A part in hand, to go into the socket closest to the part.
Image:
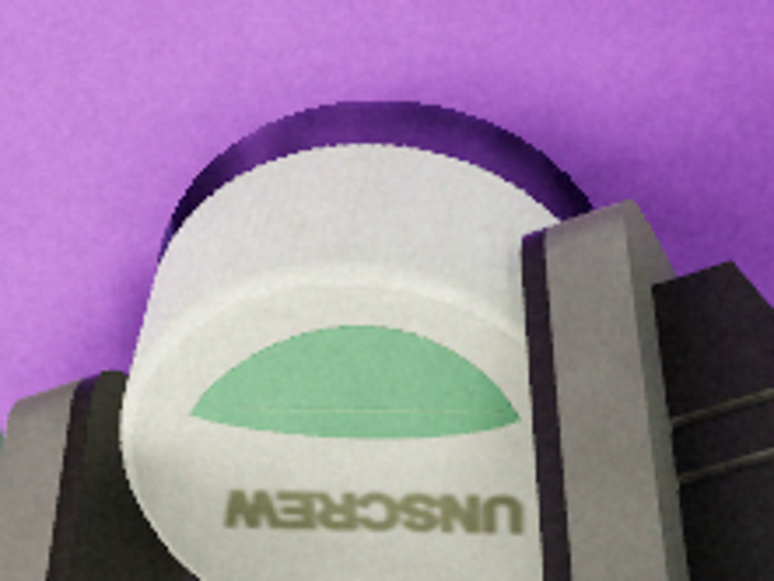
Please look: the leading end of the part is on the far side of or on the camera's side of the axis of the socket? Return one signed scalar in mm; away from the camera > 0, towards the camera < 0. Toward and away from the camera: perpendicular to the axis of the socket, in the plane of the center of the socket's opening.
0
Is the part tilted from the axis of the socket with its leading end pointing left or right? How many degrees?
1° right
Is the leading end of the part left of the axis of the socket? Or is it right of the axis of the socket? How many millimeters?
0 mm
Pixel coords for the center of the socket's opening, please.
(386, 304)
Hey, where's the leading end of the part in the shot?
(379, 339)
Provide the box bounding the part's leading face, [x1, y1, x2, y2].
[152, 141, 613, 512]
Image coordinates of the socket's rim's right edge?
(619, 329)
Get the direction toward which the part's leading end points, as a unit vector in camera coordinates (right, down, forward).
[0.12, -0.59, 0.80]
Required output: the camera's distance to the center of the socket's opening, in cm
14.9 cm
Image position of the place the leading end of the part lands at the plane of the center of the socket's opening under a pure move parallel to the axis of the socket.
(382, 306)
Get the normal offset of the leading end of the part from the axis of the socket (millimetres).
0
